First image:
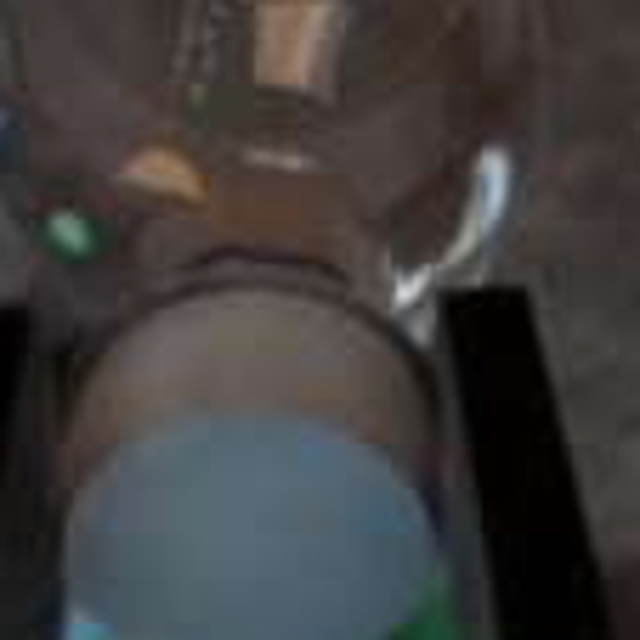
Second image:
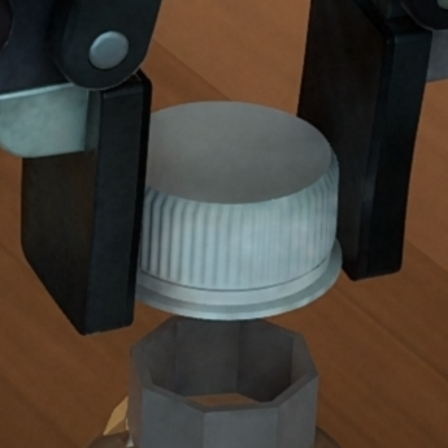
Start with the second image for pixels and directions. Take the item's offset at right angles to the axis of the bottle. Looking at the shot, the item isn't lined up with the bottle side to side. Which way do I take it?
Right

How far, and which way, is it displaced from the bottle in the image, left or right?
1.0 mm left

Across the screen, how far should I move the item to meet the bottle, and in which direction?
1.0 mm to the right

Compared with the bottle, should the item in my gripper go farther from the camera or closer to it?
It should go closer to the camera.

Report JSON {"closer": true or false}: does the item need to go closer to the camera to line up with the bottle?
{"closer": true}

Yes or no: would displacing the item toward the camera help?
Yes
